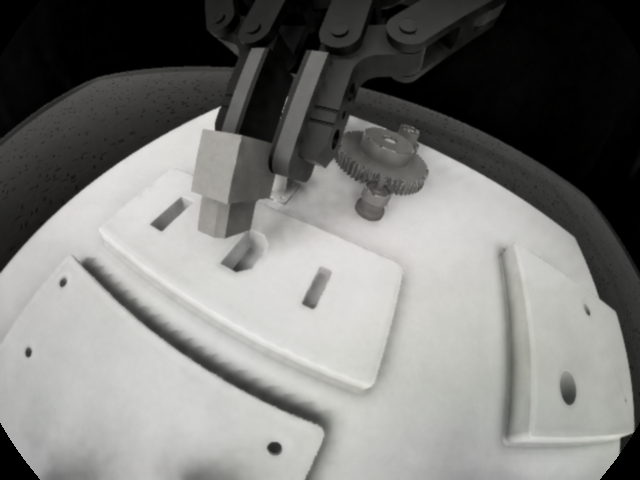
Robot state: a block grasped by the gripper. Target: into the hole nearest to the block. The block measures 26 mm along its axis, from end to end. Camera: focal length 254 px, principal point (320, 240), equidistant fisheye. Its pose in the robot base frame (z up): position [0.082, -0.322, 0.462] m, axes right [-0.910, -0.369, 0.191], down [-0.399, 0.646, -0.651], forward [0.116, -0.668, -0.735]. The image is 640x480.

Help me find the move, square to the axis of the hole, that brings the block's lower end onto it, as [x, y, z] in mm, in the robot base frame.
[-1.7, -7.5, 0.0]

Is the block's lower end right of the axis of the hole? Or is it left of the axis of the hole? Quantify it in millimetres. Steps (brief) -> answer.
Lower end at (227, 229), hole at (247, 250)
Gap along the axis ≈ 16.7 mm
Pushed straight in, it lands at (231, 263)
Its miss has a component of 17.0 px left
Scale that way ≈ 2.9 px/mm
Offset = 17.0 / 2.9 = 5.9 mm
=> Left, 5.9 mm

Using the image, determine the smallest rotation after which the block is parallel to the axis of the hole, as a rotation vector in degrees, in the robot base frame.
[-30, -6, 0]

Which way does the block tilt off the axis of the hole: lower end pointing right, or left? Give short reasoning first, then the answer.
Lower end at (227, 229)
20 mm back along its center line: (240, 158)
If it were straight, that would be at (222, 169)
The difference has a component of 18.3 px right
At about 3.99 px/mm, that's 18.3 / 3.99 = 4.6 mm
Its upper end leans asin(4.6 / 20) = 13° that way, so its lower end points left
=> Left

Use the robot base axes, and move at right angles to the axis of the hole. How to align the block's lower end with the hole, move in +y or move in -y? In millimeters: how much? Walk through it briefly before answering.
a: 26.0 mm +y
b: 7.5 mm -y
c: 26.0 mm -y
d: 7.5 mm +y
Move right ≈ 5.9 mm, along [-0.79, -0.61, 0.00]
Move away from the camera ≈ 4.9 mm, along [0.61, -0.79, 0.00]
y: 5.9 × -0.61 + 4.9 × -0.79 = -7.5 mm
=> b

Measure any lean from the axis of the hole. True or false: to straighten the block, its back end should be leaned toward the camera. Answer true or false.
true

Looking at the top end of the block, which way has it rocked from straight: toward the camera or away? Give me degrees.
Away from the camera, 28°

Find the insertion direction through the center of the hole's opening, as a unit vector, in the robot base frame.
[0.00, 0.00, -1.00]

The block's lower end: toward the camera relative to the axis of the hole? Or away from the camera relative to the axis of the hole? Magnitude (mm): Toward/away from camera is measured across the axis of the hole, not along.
Toward, 4.9 mm

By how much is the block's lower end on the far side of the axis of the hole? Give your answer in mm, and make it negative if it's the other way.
-4.9
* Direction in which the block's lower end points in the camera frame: [-0.26, 0.92, 0.29]
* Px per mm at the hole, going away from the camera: 2.3
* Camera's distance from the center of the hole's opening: 8.9 cm
